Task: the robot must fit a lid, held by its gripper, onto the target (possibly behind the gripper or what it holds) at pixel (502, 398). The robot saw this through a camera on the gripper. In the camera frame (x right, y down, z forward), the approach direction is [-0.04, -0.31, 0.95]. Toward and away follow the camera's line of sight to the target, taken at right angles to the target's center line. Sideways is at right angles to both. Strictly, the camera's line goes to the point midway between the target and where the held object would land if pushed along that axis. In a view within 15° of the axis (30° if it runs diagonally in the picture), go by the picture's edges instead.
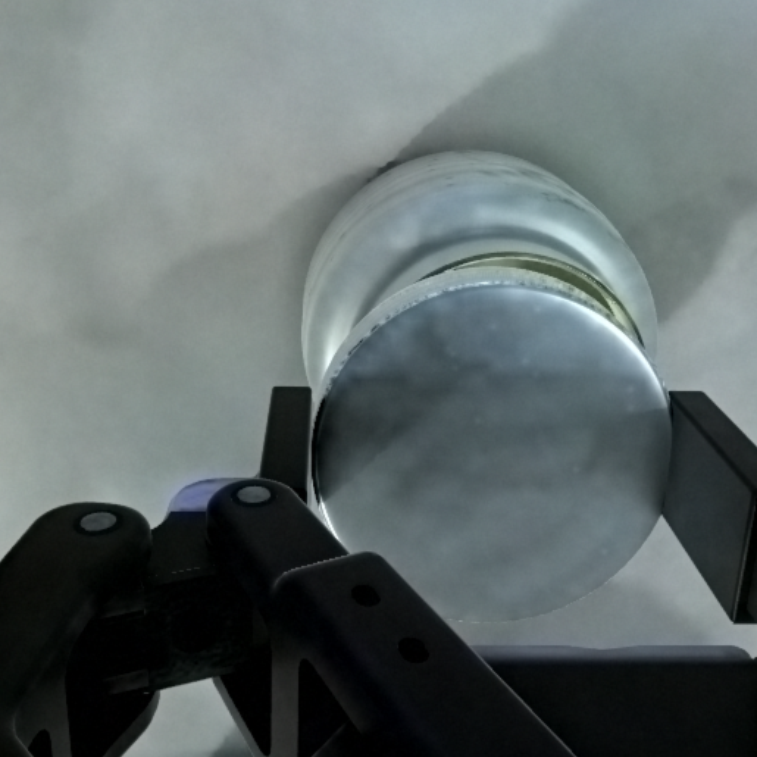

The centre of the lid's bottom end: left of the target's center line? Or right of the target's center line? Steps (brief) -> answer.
Leading end at (484, 434), target at (502, 398)
Gap along the axis ≈ 11.6 mm
Pushed straight on, it lands at (475, 409)
Its miss has a component of 28.9 px left
Scale that way ≈ 5.1 px/mm
Offset = 28.9 / 5.1 = 5.7 mm
Answer: Left
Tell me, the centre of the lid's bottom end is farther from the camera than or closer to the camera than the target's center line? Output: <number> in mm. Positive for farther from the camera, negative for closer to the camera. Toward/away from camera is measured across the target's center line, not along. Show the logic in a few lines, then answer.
Leading end at (484, 434), target at (502, 398)
Gap along the axis ≈ 11.6 mm
Pushed straight on, it lands at (475, 409)
Its miss has a component of 0.9 px farther from the camera
Scale that way ≈ 4.64 px/mm
Offset = 0.9 / 4.64 = 0.2 mm
Answer: 0.2
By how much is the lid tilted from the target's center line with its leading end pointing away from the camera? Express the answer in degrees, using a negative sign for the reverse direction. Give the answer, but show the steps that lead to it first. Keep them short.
Leading end at (484, 434)
10 mm back along its center line: (492, 456)
If it were straight, that would be at (493, 459)
The difference has a component of 3.5 px closer to the camera
At about 5.12 px/mm, that's 3.5 / 5.12 = 0.7 mm
Its rear end leans asin(0.7 / 10) = 4° that way, so its leading end points farther from the camera
Answer: 4
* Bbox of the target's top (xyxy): [351, 251, 648, 529]
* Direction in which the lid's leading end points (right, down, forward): [-0.02, -0.25, 0.97]
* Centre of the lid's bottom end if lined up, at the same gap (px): (513, 422)
